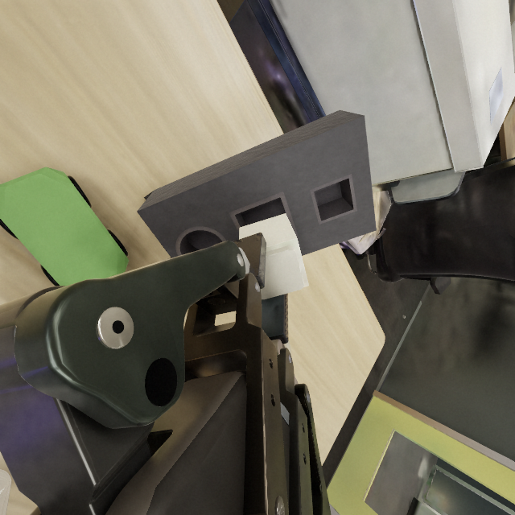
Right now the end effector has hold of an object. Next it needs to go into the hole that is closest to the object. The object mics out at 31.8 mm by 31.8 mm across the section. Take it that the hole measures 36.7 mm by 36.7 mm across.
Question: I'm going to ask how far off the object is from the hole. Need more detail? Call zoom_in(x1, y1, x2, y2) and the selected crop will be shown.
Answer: zoom_in(170, 150, 350, 330)
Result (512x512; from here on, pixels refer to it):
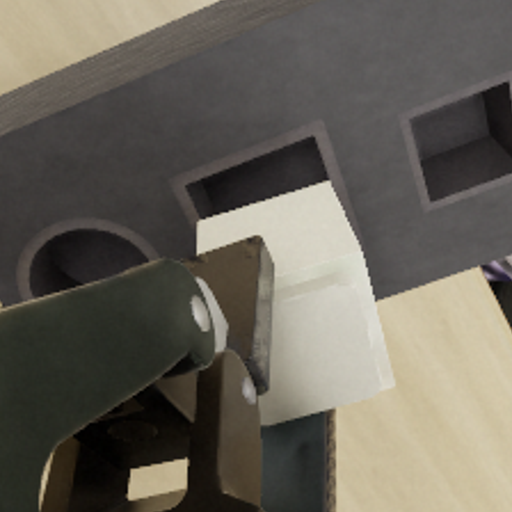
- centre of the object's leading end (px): [281, 260]
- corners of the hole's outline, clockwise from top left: [184, 185], [313, 135], [352, 247], [235, 290]
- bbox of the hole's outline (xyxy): [184, 135, 352, 290]
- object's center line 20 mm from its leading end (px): [289, 300]
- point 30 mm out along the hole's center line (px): [283, 276]
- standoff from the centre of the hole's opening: 28.7 mm
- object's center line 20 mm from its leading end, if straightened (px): [290, 307]
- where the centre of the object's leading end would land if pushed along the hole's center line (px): [270, 205]
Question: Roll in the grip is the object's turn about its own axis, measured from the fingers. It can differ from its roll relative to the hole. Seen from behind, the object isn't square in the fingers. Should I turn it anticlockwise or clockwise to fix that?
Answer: anticlockwise
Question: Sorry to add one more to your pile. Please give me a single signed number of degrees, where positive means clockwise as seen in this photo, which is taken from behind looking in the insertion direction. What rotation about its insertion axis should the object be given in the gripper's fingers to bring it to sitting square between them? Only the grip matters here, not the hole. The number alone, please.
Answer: -5
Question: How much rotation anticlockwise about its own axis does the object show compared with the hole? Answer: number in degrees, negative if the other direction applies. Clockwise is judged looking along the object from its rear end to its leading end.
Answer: -4
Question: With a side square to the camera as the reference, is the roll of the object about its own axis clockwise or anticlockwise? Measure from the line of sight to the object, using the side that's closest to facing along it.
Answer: anticlockwise
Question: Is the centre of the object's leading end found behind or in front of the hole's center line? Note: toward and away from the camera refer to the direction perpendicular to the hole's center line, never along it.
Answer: in front
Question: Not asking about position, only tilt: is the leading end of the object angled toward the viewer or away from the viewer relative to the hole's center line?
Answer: away
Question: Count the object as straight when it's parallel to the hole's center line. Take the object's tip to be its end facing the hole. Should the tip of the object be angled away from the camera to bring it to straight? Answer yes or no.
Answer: no
